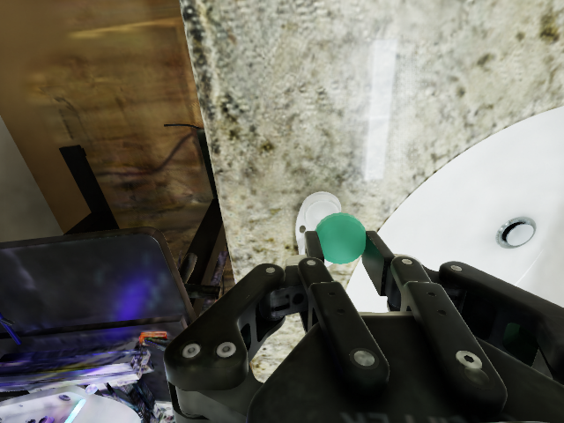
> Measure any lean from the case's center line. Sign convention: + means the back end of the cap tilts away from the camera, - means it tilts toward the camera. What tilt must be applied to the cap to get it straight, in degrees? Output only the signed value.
+11
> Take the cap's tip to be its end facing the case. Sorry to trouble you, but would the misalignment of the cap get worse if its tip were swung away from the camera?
Yes
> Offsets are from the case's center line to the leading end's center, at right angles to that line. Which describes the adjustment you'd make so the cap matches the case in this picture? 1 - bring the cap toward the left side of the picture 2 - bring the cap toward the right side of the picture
1
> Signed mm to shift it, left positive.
6.5 mm
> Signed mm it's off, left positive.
-6.5 mm
